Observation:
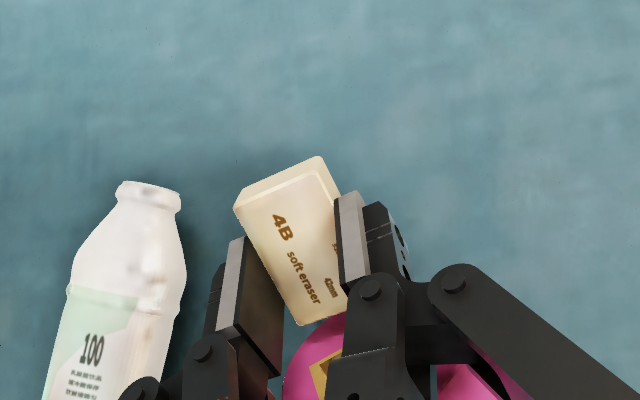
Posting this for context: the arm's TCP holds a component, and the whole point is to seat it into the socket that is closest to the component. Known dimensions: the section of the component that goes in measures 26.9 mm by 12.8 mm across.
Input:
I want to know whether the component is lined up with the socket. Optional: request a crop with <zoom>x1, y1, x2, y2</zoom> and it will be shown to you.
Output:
<zoom>150, 50, 500, 400</zoom>
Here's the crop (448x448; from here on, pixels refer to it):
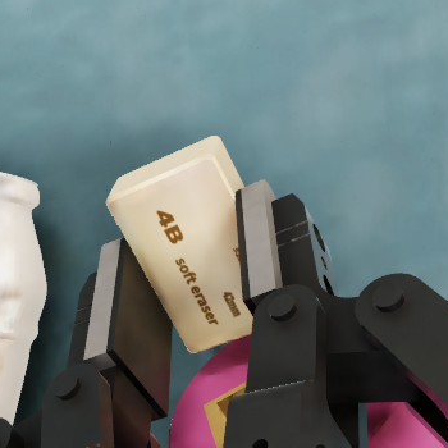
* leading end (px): (245, 325)
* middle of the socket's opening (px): (281, 389)
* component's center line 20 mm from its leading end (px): (207, 255)
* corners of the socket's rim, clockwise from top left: (216, 402), (329, 339), (352, 375), (230, 443)
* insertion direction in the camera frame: [0.45, 0.81, 0.39]
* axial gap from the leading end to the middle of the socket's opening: 6 mm
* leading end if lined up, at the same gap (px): (269, 368)
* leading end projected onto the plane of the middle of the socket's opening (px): (256, 344)

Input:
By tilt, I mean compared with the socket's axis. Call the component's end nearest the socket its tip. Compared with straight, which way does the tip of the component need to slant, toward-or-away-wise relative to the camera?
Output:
Away from the camera

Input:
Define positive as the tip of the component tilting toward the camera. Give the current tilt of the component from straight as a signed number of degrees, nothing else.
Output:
5

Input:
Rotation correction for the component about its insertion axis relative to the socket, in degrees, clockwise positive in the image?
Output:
-16

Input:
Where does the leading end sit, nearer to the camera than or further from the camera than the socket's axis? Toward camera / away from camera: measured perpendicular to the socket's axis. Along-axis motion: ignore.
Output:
further

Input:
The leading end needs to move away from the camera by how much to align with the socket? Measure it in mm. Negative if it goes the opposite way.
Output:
-20
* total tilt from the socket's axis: 5°
